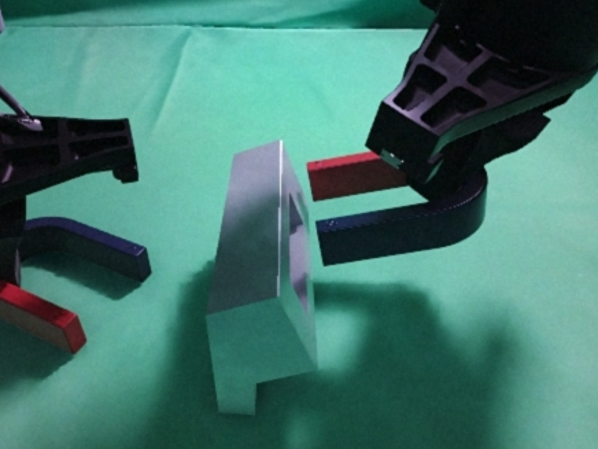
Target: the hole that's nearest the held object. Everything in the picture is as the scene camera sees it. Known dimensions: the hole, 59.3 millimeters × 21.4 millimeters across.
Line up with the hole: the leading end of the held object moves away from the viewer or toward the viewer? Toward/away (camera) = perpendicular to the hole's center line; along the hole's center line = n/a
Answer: toward
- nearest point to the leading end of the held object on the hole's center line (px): (314, 244)
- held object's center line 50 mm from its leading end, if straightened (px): (416, 180)
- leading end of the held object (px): (313, 210)
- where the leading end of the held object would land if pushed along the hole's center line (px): (297, 215)
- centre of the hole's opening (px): (297, 248)
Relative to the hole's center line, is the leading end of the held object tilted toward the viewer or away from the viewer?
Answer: toward
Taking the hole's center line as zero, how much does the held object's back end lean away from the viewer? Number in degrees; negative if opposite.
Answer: +8
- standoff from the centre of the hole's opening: 7.8 mm
